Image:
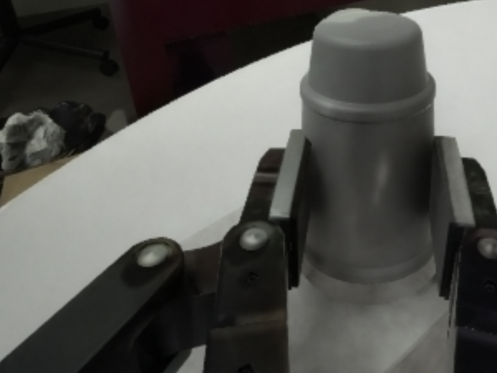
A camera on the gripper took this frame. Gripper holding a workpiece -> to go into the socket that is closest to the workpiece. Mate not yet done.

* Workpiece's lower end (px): (367, 230)
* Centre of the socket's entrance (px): (367, 232)
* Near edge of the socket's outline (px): (365, 305)
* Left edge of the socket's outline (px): (291, 229)
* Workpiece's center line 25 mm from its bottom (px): (368, 162)
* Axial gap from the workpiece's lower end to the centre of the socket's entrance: 5.5 mm
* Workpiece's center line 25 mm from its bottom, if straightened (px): (369, 171)
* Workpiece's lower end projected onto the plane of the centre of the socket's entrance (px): (367, 242)

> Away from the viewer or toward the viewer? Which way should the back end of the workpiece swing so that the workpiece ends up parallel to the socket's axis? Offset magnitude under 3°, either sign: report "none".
Toward

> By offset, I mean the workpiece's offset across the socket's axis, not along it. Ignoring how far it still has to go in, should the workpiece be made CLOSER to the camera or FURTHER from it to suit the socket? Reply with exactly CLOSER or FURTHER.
FURTHER

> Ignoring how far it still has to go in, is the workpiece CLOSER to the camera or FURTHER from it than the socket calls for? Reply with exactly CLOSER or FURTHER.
CLOSER
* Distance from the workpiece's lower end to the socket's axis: 4.2 mm
